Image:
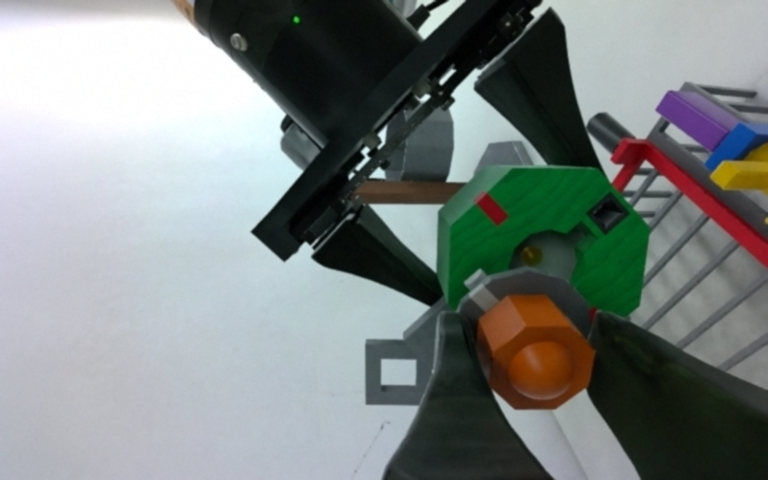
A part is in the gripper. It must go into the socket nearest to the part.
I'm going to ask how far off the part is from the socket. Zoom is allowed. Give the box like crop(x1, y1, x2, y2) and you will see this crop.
crop(330, 150, 660, 480)
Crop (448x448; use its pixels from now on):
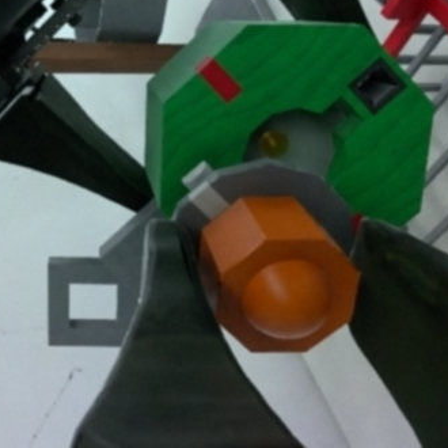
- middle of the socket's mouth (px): (294, 158)
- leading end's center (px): (239, 214)
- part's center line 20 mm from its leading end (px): (266, 261)
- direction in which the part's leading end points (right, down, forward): [0.00, -0.34, 0.94]
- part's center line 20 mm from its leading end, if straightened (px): (265, 248)
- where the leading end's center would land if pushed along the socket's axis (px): (231, 204)

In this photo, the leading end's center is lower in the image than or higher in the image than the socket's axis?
lower

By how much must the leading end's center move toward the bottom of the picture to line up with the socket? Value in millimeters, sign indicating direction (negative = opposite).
-12

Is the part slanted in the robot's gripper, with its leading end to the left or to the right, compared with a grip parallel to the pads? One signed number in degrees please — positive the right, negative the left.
1

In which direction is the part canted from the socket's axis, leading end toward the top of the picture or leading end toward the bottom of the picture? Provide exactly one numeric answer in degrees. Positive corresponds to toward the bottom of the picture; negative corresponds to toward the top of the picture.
-9

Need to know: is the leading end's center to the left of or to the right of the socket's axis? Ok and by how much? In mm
15 mm left

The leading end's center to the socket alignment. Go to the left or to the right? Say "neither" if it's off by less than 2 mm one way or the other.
right
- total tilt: 9°
